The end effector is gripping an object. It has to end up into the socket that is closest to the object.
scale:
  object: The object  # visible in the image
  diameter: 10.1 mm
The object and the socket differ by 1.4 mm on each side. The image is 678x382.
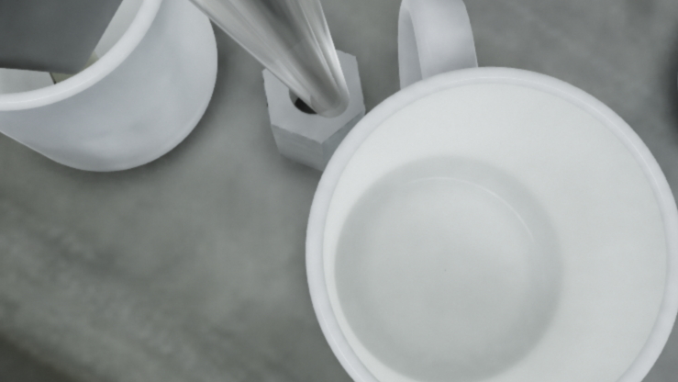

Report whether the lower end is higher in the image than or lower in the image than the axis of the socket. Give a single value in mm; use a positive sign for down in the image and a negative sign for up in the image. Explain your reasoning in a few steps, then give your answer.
Lower end at [329, 98], socket at [313, 89]
Gap along the axis ≈ 1.0 mm
Pushed straight in, it lands at [329, 99]
Its miss has a component of 9.4 px down in the image
Scale that way ≈ 3.77 px/mm
Offset = 9.4 / 3.77 = 2.5 mm
Final answer: +2.5
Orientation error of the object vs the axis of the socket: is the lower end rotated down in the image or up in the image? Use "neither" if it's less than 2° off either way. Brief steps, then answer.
Lower end at [329, 98]
50 mm back along its center line: [318, 81]
If it were straight, that would be at [329, 39]
The difference has a component of 40.9 px down in the image
At about 4.82 px/mm, that's 40.9 / 4.82 = 8.5 mm
Its rear end leans asin(8.5 / 50) = 10° that way, so its lower end points up in the image
Final answer: Up
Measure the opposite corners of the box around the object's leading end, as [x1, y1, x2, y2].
[310, 78, 349, 118]
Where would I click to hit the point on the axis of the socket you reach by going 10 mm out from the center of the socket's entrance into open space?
[312, 79]
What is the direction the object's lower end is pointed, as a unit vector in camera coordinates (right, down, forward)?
[0.02, -0.03, 1.00]
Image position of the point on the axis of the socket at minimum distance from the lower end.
[313, 88]
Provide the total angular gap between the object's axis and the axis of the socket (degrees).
10°
